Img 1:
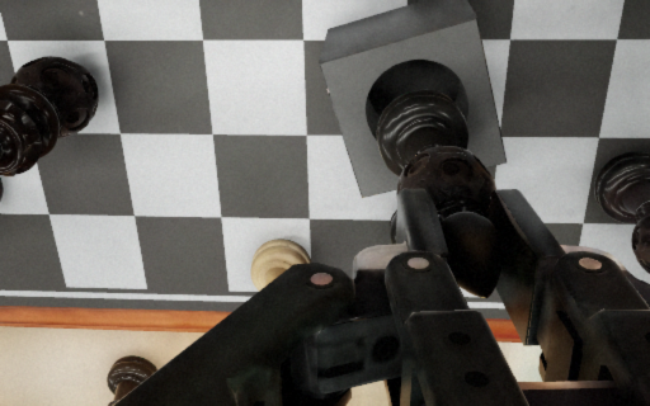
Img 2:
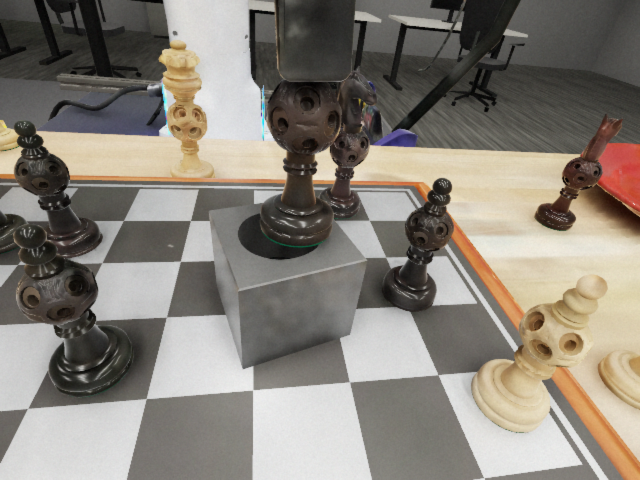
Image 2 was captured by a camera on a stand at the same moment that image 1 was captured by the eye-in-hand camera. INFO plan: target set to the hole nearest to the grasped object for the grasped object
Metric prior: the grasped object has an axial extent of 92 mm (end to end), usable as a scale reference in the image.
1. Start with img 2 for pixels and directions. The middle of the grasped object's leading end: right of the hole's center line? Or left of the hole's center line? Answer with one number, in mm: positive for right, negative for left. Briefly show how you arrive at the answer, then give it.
Leading end at (295, 229), hole at (280, 232)
Gap along the axis ≈ 0.9 mm
Pushed straight in, it lands at (295, 231)
Its miss has a component of 15.3 px right
Scale that way ≈ 2.42 px/mm
Offset = 15.3 / 2.42 = 6.3 mm
Answer: 6.3
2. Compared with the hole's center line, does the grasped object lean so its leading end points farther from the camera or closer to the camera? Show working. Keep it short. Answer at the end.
Leading end at (295, 229)
50 mm back along its center line: (306, 103)
If it were straight, that would be at (304, 107)
The difference has a component of 4.5 px farther from the camera
At about 0.91 px/mm, that's 4.5 / 0.91 = 4.9 mm
Its back end leans asin(4.9 / 50) = 6° that way, so its leading end points closer to the camera
Answer: Closer
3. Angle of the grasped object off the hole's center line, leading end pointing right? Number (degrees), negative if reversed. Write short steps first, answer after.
Leading end at (295, 229)
50 mm back along its center line: (306, 103)
If it were straight, that would be at (304, 107)
The difference has a component of 2.7 px right
At about 2.98 px/mm, that's 2.7 / 2.98 = 0.9 mm
Its back end leans asin(0.9 / 50) = 1° that way, so its leading end points left
Answer: -1
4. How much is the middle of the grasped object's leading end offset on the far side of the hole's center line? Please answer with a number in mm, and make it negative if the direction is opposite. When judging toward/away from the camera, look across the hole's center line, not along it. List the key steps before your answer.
Img 2: leading end at (295, 229), hole at (280, 232)
Img 1: leading end at (418, 130), hole at (417, 110)
Let g be the gap along the axis, d the offset away from img 2's camera, and s the offset to the right in img 2
s ≈ 6.3 mm
In img 2 it looks 1.5 mm out along the axis: 0.8 g + 0.59 d - 0.02 s = 1.5
In img 1 it looks -0.4 mm across the axis (right is positive): 0.96 d - 0.29 s = -0.4
Solving: g = 0.9 mm, d = 1.5 mm
Answer: 1.5
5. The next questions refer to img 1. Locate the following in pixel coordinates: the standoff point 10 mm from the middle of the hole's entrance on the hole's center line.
(418, 121)
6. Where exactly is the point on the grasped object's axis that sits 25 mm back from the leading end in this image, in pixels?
(431, 163)
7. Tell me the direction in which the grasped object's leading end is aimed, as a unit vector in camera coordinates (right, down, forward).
[-0.03, -0.49, 0.87]
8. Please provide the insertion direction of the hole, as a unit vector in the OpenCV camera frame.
[0.07, -0.47, 0.88]
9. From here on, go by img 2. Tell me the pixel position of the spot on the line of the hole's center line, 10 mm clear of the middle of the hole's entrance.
(281, 212)
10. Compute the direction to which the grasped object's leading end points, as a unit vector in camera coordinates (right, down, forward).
[-0.11, 0.85, 0.52]
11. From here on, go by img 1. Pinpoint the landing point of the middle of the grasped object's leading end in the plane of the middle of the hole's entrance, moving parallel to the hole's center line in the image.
(418, 129)
